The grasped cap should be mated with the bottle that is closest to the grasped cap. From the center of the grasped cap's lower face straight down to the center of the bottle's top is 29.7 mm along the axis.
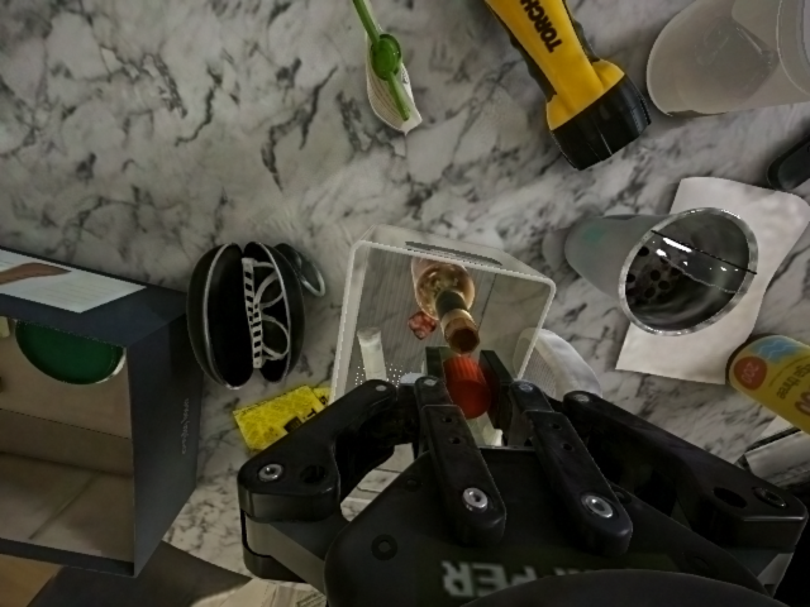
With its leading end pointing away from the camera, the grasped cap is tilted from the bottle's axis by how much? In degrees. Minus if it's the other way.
-1
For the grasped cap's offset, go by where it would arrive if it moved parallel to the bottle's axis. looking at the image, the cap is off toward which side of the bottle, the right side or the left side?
the left side
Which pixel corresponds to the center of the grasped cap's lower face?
[458, 375]
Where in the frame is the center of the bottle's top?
[464, 340]
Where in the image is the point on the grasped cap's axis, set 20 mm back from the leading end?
[465, 402]
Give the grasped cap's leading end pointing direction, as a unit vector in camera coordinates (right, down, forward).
[0.00, -0.37, 0.93]
